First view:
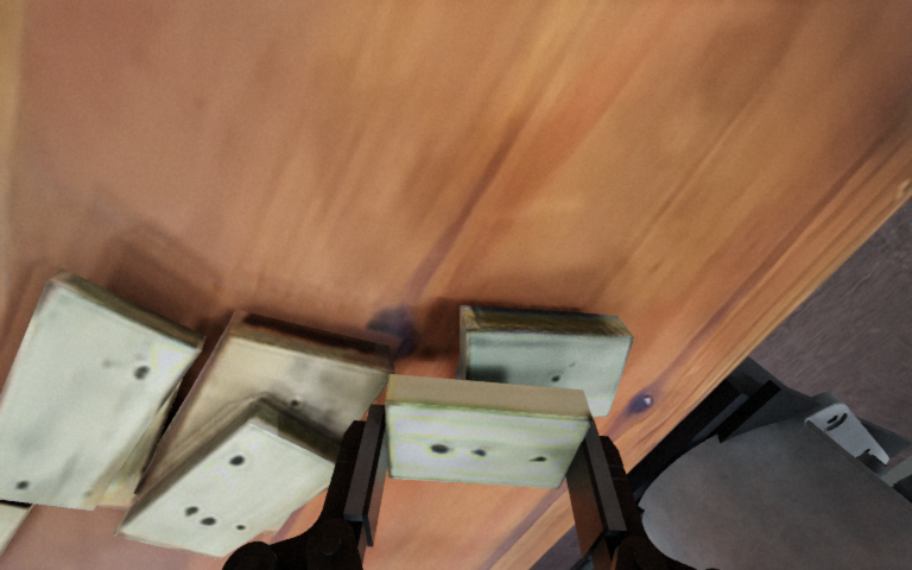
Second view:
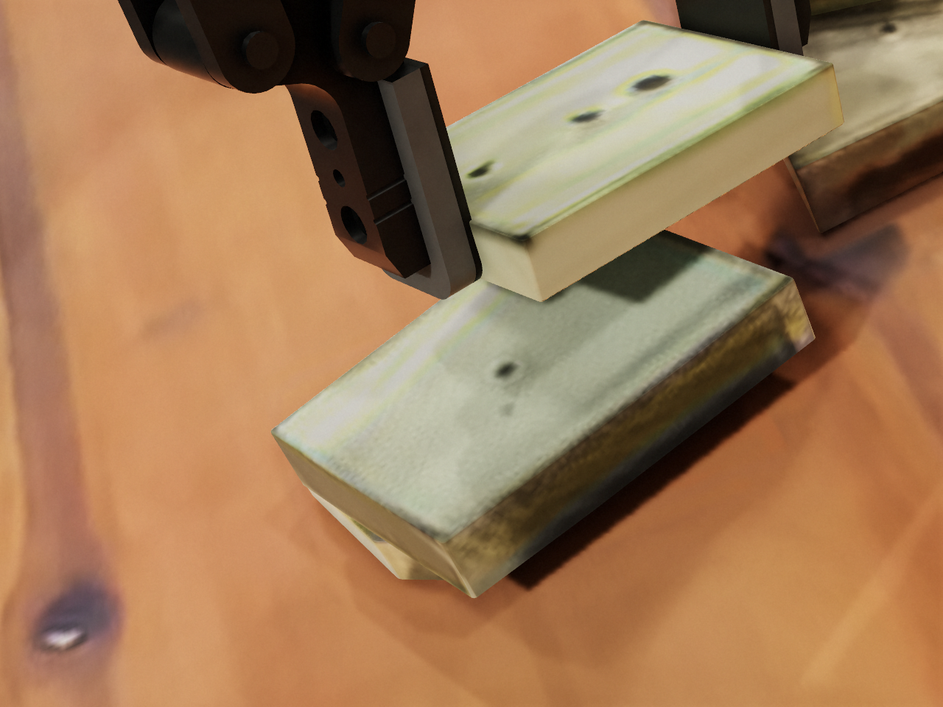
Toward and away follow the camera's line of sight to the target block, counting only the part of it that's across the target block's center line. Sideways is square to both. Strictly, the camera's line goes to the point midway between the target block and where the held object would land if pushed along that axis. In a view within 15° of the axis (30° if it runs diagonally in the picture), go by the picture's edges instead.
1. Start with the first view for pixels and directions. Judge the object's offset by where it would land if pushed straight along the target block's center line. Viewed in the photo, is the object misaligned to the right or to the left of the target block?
Left
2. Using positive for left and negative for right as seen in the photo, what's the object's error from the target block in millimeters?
+30.0 mm
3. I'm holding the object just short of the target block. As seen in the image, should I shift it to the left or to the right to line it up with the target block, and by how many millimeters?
To the right, 30.0 mm
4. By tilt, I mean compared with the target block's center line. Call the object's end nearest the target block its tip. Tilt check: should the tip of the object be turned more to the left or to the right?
left
